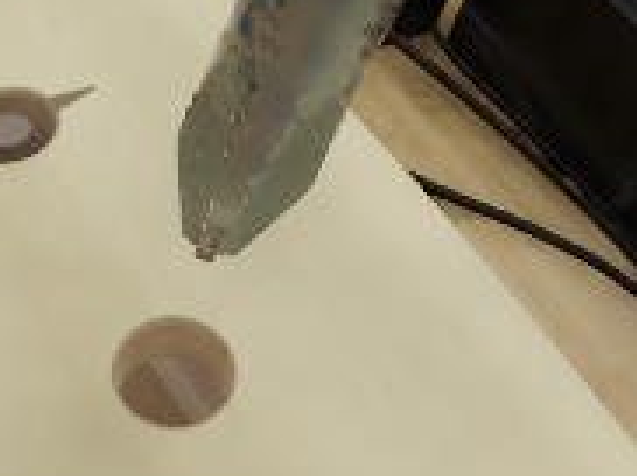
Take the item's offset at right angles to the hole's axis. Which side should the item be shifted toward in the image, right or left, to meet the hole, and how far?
Left, 1.7 mm

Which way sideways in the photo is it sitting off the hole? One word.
right

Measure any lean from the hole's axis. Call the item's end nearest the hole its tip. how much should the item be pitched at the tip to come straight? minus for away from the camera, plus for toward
-3.5°

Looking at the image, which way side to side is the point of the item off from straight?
Left

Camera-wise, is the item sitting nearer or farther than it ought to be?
farther

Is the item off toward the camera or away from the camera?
away from the camera

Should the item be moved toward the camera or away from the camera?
toward the camera
